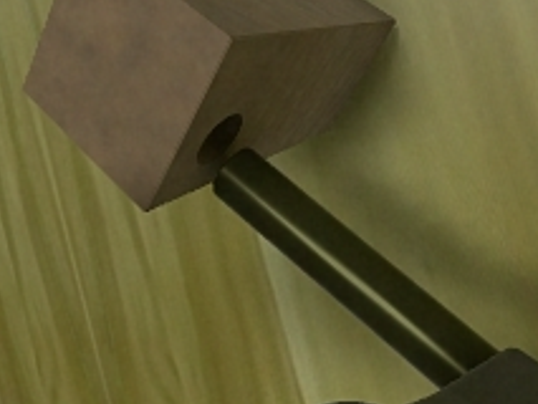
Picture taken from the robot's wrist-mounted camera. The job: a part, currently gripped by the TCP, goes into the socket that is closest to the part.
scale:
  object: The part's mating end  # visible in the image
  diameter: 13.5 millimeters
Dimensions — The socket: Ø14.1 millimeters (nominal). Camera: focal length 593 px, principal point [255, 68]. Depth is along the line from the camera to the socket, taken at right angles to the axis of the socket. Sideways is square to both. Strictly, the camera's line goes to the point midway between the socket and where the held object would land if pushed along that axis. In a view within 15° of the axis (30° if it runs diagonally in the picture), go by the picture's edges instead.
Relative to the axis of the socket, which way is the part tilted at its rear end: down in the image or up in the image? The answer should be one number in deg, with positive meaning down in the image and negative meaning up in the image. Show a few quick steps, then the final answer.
Leading end at [232, 170]
50 mm back along its center line: [417, 324]
If it were straight, that would be at [412, 330]
The difference has a component of 7.3 px up in the image
At about 5.24 px/mm, that's 7.3 / 5.24 = 1.4 mm
Its rear end leans asin(1.4 / 50) = 2° that way, so its leading end points down in the image
Final answer: -2
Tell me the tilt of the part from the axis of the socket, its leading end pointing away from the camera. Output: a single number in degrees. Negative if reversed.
5
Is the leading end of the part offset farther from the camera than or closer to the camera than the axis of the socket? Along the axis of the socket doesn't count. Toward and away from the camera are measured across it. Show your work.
Leading end at [232, 170], socket at [220, 139]
Gap along the axis ≈ 3.2 mm
Pushed straight in, it lands at [222, 161]
Its miss has a component of 15.5 px farther from the camera
Scale that way ≈ 1.56 px/mm
Offset = 15.5 / 1.56 = 9.9 mm
Final answer: Farther
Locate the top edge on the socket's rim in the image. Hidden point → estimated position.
[241, 115]
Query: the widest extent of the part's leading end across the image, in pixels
60
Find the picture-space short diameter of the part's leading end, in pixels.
24
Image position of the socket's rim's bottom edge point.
[198, 165]
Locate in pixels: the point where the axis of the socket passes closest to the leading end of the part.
[230, 149]
